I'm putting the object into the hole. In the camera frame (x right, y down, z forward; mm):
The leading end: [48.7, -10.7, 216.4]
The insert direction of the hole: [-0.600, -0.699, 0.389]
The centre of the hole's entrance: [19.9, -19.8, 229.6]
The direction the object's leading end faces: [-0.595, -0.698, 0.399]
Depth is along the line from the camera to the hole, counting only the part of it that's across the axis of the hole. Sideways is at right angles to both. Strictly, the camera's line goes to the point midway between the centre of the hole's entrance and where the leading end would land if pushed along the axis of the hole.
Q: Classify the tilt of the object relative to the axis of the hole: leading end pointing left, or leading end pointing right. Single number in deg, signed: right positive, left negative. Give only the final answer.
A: 0
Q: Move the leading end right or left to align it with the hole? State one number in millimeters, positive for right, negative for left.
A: -16.0
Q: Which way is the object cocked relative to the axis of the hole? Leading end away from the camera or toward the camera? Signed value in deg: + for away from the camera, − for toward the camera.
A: 1
